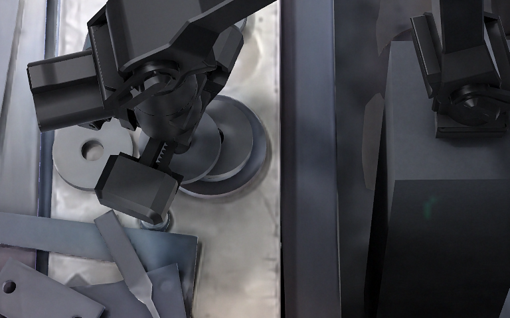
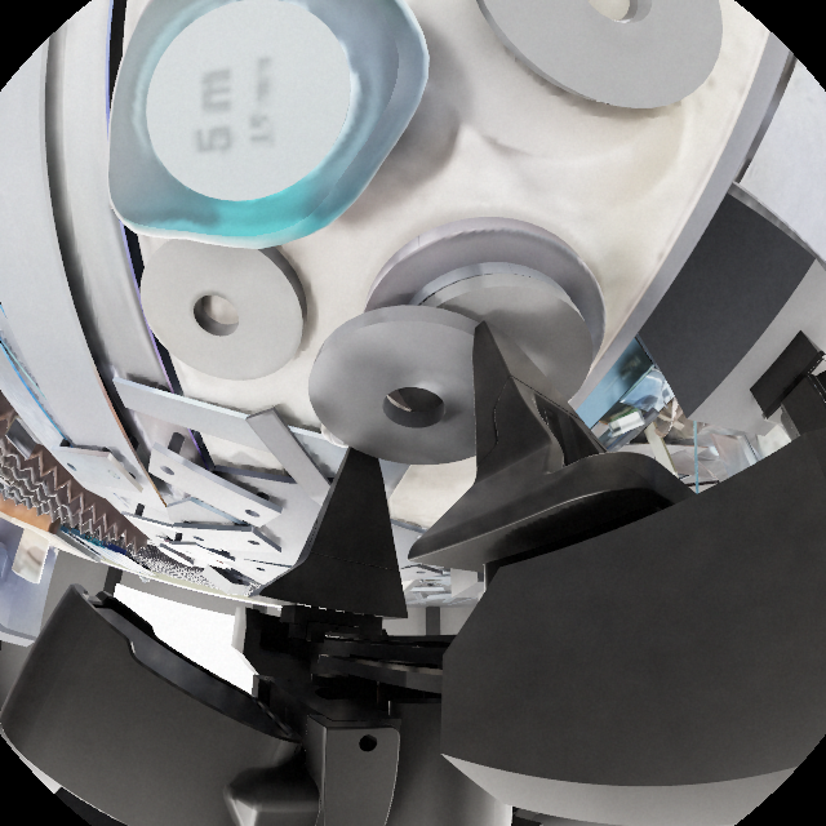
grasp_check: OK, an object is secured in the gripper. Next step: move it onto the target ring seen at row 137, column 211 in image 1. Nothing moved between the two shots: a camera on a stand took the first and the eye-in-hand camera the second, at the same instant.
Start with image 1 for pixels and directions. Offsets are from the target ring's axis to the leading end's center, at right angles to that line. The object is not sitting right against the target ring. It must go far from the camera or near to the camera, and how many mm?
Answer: Far from the camera, by 6.0 mm.
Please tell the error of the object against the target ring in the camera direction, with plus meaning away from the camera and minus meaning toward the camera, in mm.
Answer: -6.0 mm
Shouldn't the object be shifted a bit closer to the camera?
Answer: No
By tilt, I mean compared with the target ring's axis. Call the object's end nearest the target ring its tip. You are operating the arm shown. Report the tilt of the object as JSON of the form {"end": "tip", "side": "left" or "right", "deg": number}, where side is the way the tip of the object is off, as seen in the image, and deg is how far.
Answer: {"end": "tip", "side": "right", "deg": 5}
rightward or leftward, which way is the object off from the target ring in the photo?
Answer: leftward
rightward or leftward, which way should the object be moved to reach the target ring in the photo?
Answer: rightward
